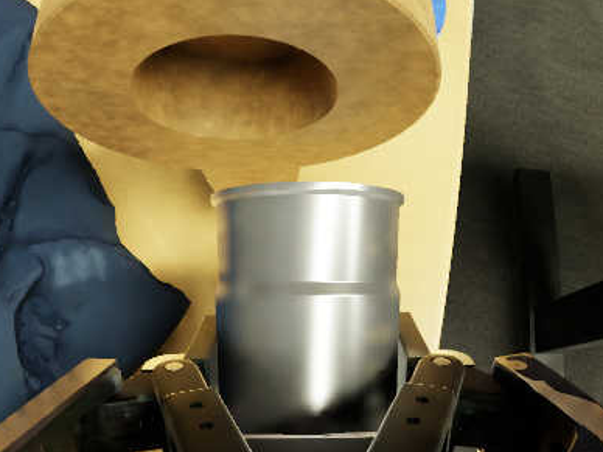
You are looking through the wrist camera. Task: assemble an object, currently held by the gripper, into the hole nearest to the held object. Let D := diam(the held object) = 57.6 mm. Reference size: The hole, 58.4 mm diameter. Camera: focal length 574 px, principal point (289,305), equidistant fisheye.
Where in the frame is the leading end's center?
(307,197)
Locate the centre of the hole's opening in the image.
(233,95)
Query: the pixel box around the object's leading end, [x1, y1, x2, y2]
[211, 181, 404, 209]
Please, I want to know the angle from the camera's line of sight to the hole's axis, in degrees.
60
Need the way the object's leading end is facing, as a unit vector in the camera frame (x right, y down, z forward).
[0.00, -1.00, -0.05]
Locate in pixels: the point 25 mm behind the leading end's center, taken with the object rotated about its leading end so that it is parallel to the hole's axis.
(308,279)
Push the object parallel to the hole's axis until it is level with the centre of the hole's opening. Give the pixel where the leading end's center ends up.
(306,128)
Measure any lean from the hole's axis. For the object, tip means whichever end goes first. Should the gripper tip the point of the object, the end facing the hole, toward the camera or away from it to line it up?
Away from it
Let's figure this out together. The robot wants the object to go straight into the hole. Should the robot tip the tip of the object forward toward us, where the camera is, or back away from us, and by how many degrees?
Back away from us, 12 degrees.
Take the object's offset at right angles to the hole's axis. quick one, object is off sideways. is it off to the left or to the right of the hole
to the right
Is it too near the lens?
No
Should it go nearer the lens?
Yes
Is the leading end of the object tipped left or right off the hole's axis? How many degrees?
0°
